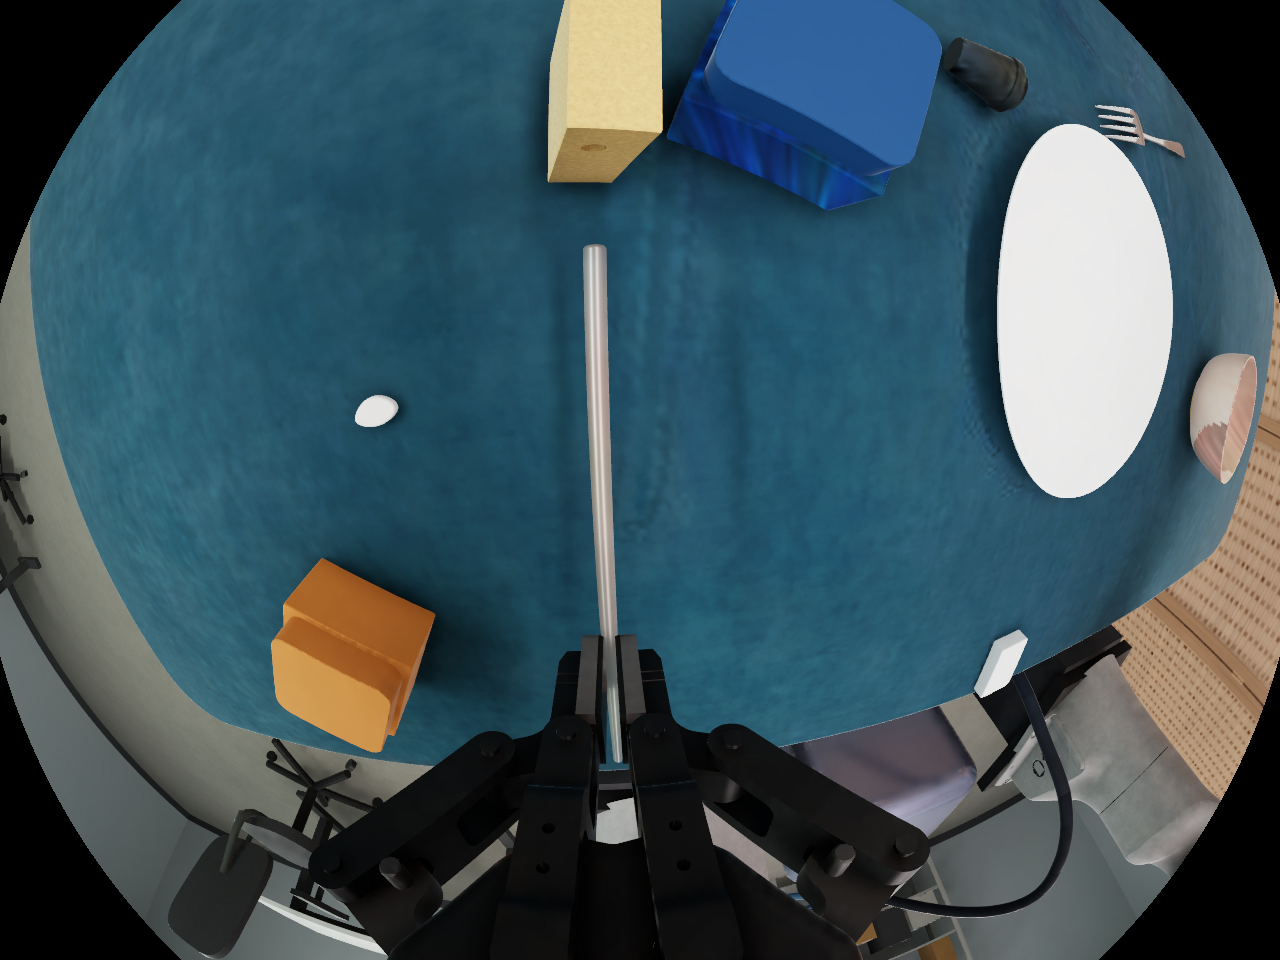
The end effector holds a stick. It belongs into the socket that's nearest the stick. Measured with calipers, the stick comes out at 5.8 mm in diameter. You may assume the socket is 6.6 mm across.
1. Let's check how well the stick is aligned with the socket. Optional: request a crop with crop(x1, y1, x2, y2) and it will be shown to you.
crop(490, 60, 760, 330)
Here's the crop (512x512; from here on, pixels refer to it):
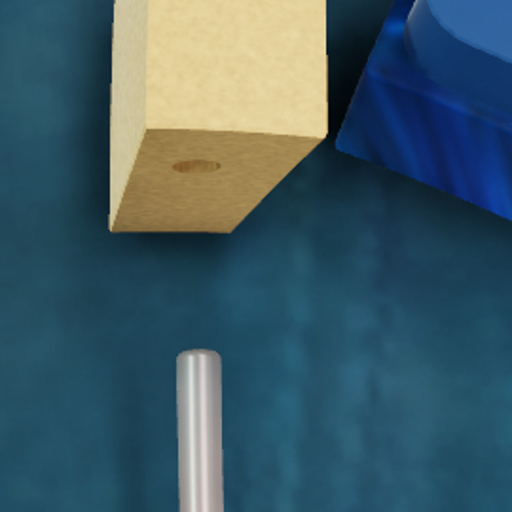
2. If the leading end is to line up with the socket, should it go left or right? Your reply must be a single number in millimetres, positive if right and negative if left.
-0.2
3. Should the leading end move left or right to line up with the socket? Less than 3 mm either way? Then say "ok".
ok
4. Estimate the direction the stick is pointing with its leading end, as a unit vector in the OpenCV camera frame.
[-0.02, -0.95, -0.30]
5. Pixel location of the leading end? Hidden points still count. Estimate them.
(198, 352)
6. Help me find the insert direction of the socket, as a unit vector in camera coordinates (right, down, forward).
[0.00, -0.91, -0.40]
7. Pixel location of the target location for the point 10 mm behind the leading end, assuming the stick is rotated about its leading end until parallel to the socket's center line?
(199, 424)
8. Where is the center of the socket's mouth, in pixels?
(196, 166)
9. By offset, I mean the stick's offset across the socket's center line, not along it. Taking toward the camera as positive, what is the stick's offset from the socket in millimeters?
1.7 mm
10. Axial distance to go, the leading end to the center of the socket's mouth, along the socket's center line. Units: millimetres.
27.5 mm
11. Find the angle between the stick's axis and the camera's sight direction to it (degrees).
78°
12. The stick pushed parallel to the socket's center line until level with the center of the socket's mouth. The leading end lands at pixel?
(198, 163)
